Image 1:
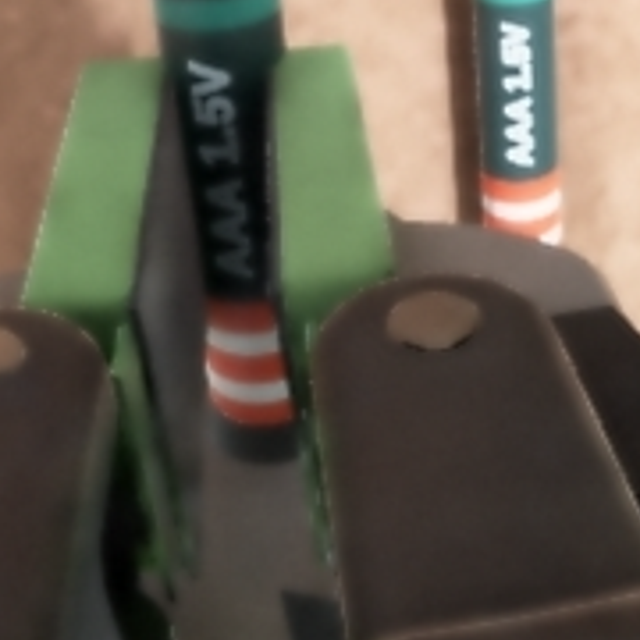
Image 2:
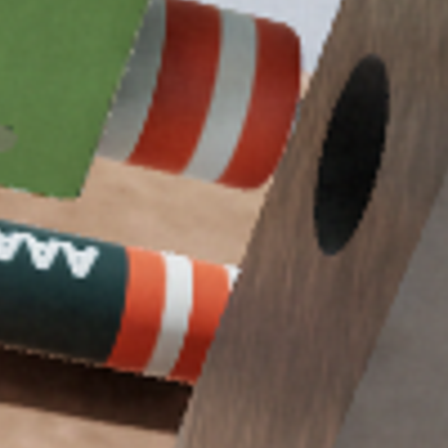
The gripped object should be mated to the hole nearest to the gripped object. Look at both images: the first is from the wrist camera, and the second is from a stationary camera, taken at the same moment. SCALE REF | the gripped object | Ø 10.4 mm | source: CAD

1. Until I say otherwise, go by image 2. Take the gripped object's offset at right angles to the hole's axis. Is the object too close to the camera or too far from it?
Too close
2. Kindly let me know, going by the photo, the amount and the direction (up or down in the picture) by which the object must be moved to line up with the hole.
Down, 1.6 mm
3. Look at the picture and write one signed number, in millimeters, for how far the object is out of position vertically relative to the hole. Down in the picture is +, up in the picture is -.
-1.6 mm
